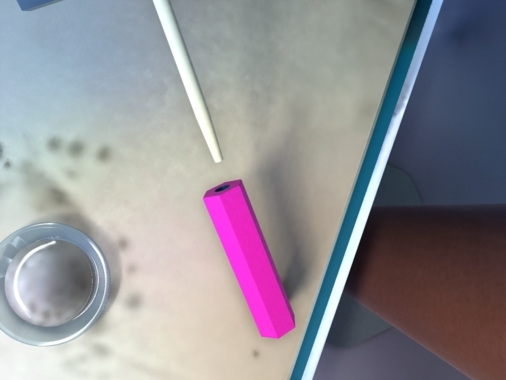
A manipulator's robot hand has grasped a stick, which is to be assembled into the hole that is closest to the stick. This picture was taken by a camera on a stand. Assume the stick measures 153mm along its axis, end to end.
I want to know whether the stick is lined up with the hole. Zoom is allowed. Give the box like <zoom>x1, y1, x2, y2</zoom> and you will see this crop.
<zoom>150, 80, 290, 220</zoom>
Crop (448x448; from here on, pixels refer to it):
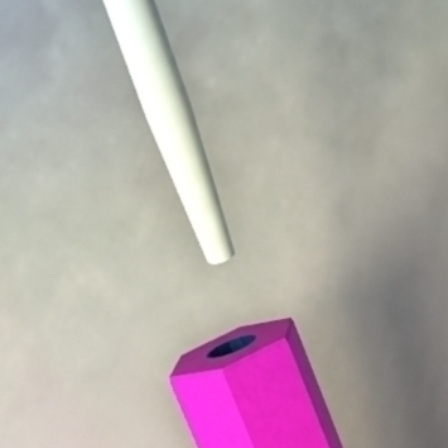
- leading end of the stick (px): [222, 259]
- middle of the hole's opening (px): [231, 346]
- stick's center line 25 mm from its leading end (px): [146, 48]
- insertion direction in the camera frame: [0.35, 0.90, 0.26]
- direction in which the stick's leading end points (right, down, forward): [0.27, 0.82, 0.50]
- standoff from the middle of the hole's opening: 9.1 mm
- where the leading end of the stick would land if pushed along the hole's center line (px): [251, 333]
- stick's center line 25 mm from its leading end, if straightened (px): [135, 43]
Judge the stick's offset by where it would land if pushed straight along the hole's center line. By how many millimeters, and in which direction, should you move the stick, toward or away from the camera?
2.2 mm toward the camera
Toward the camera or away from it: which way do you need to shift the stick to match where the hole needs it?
Toward
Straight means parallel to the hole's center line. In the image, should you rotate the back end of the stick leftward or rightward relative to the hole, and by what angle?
Leftward, 2°
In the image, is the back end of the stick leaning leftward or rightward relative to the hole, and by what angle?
Rightward, 2°
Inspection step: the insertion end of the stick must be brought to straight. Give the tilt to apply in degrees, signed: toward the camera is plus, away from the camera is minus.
15°
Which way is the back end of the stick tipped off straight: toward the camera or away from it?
The back end is tipped toward the camera.
